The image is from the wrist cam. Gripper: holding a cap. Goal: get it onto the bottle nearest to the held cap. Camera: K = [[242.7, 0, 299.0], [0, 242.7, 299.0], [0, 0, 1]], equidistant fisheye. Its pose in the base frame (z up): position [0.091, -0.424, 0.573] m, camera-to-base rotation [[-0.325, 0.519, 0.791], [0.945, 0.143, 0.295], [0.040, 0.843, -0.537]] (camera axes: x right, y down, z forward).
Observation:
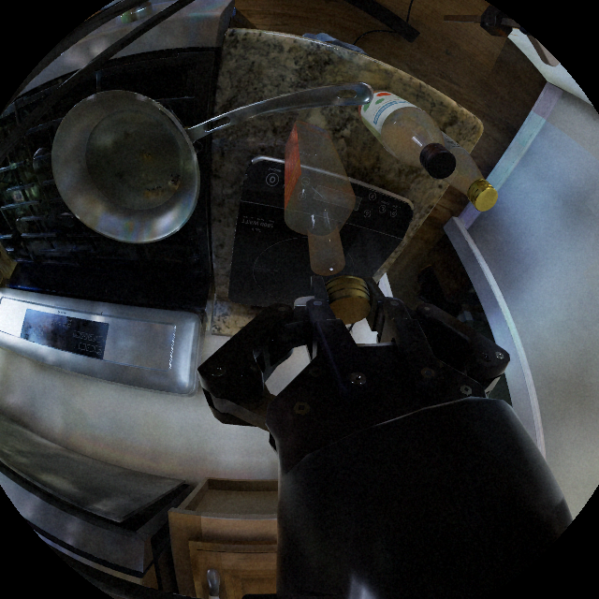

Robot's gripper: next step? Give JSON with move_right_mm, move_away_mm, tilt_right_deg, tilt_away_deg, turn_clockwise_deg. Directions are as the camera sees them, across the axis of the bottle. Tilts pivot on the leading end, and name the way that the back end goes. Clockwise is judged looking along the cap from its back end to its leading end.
{"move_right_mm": -8.1, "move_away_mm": -2.3, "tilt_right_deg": 0, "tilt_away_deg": 6, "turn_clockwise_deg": 0}

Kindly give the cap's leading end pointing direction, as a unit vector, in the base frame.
[0.08, 0.06, -0.99]

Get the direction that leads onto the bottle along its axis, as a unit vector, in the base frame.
[0.00, 0.00, -1.00]

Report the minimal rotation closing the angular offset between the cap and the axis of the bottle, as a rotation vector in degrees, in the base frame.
[-3, 5, 0]

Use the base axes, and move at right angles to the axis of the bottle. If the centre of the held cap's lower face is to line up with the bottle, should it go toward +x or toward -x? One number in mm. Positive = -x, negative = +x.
-2.3
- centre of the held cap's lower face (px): (344, 291)
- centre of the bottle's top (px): (328, 264)
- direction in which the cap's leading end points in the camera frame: [-0.01, -0.79, 0.62]
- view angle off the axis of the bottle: 50 deg
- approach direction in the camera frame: [-0.04, -0.84, 0.54]
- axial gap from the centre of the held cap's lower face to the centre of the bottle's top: 22.6 mm
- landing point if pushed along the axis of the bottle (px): (339, 265)
